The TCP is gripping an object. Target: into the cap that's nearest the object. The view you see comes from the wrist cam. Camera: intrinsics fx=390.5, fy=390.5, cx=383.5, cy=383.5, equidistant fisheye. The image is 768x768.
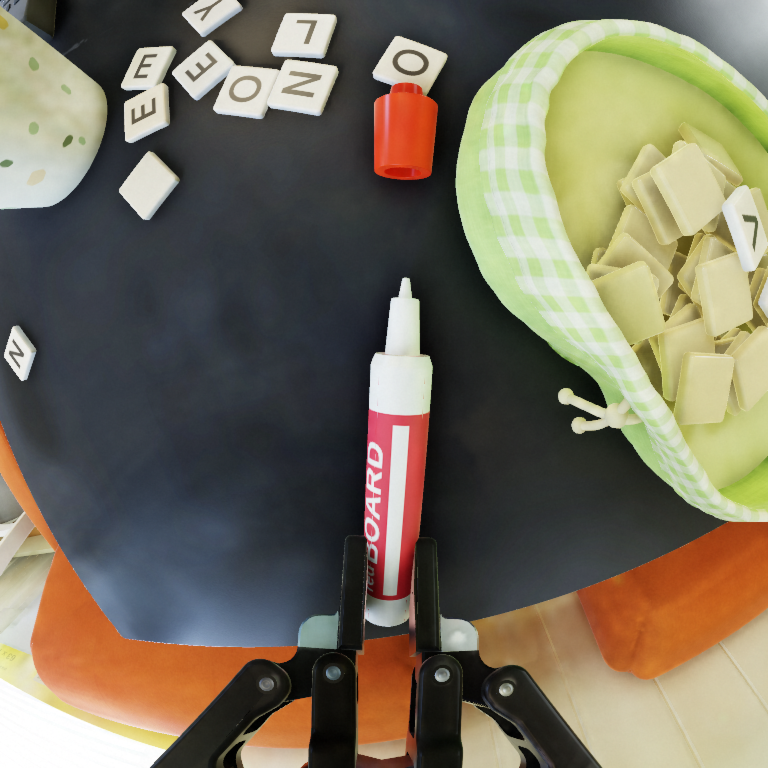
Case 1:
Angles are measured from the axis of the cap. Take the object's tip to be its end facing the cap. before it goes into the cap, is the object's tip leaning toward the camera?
no
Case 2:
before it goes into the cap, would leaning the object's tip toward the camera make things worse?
no
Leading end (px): (406, 278)
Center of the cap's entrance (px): (402, 172)
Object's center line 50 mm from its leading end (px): (397, 446)
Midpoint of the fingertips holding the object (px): (390, 547)
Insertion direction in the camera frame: [0.05, -0.97, -0.25]
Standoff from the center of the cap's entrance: 31 mm
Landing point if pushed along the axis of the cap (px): (411, 175)
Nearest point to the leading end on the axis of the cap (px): (397, 277)
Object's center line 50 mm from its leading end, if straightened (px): (396, 440)
